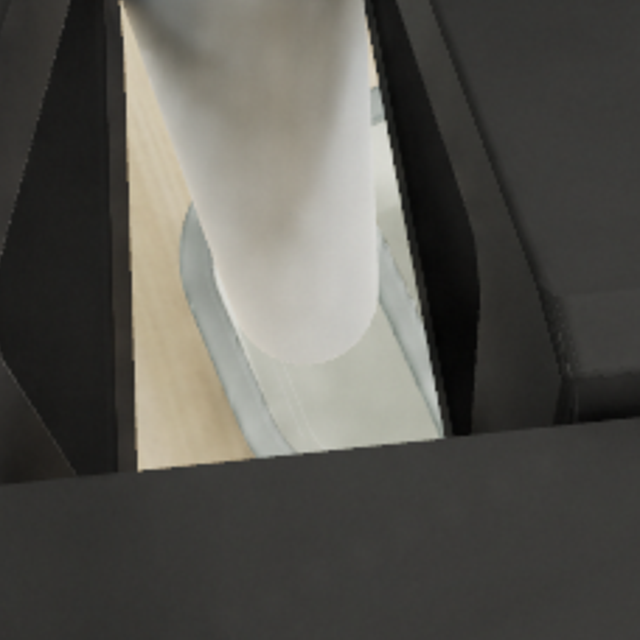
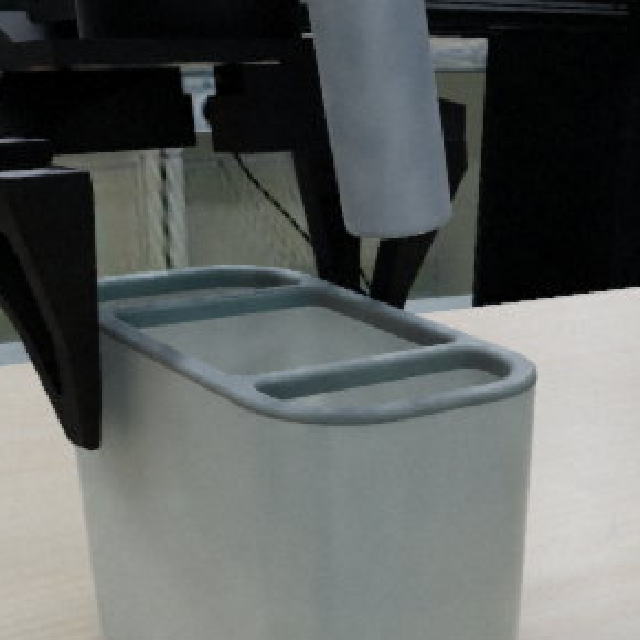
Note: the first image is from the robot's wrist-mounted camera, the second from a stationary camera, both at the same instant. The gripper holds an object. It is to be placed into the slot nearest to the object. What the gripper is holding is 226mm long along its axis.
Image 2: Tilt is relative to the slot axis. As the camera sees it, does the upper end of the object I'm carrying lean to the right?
No
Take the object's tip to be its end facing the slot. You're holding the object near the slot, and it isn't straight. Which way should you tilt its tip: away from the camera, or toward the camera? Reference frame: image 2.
toward
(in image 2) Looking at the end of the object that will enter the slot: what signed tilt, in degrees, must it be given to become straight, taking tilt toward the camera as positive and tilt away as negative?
3.3°
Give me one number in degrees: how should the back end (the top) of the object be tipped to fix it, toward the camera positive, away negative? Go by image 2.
-3.3°
